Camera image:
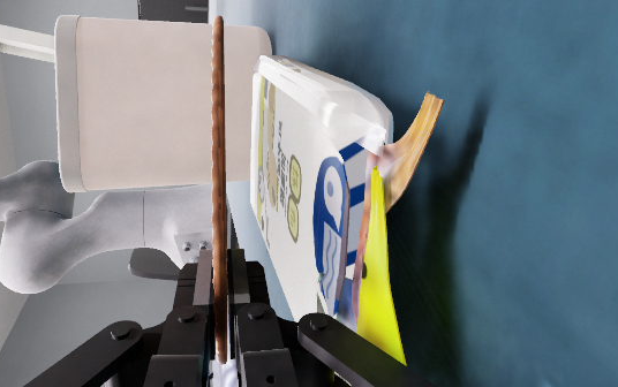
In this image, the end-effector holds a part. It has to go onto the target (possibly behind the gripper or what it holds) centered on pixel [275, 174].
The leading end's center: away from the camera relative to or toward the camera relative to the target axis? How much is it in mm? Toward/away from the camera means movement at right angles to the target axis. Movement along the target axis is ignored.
Unclear from this view: probably between 18.0 mm toward and 5.0 mm toward. A closer look or another angle would help.
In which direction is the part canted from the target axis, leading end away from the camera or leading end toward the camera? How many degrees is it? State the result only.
5 deg toward
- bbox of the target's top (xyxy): [248, 55, 337, 381]
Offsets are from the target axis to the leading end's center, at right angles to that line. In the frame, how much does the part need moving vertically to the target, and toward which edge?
5.2 mm, toward the top edge
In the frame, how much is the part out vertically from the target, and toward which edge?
5.2 mm, toward the bottom edge
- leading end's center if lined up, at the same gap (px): [224, 176]
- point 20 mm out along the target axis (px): [236, 175]
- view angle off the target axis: 78 deg
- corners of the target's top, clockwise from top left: [252, 55], [337, 108], [313, 381], [248, 202]
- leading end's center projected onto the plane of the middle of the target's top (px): [278, 184]
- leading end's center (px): [225, 186]
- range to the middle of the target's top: 23.4 cm
